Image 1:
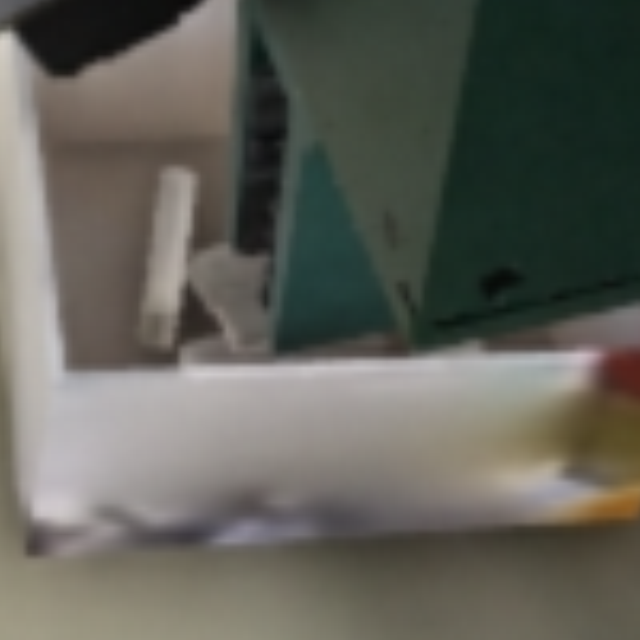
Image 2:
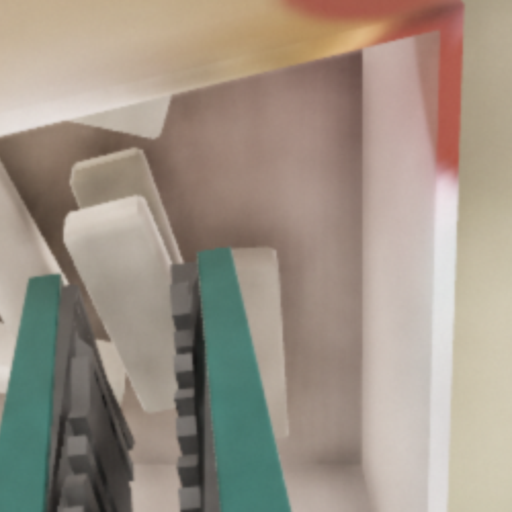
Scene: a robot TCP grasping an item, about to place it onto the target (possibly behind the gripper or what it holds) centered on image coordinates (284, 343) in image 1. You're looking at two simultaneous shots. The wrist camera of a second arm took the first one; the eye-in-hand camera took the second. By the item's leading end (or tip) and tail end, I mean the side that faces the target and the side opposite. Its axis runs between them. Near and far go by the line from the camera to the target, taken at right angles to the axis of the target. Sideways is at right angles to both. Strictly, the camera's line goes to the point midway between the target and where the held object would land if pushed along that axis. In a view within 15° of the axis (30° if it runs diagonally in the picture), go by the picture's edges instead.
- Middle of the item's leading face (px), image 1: [319, 304]
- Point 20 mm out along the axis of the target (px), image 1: [305, 266]
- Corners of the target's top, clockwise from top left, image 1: [180, 341], [362, 296], [389, 344], [205, 391]
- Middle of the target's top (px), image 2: [139, 267]
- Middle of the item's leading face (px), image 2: [144, 294]
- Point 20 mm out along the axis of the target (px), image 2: [136, 360]
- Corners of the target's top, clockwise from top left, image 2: [66, 182], [141, 163], [207, 346], [138, 361]
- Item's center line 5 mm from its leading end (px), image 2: [144, 321]
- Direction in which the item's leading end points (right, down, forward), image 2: [0.09, -0.52, 0.85]
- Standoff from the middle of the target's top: 11.2 mm
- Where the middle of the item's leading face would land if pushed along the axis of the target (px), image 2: [145, 245]
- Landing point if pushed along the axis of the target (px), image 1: [307, 346]

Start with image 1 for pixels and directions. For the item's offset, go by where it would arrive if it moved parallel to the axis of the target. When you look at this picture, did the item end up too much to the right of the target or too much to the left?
right

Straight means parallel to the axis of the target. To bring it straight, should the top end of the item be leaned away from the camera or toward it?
Lean it 2 degrees away from the camera.

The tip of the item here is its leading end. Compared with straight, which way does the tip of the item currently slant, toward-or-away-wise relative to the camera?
Away from the camera

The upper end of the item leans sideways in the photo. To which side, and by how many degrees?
Left, 4°

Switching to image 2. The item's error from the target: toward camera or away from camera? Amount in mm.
Toward camera, 3.7 mm.

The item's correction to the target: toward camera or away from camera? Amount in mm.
Away from camera, 3.7 mm.

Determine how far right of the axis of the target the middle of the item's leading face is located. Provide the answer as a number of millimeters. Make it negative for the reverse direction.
0.7
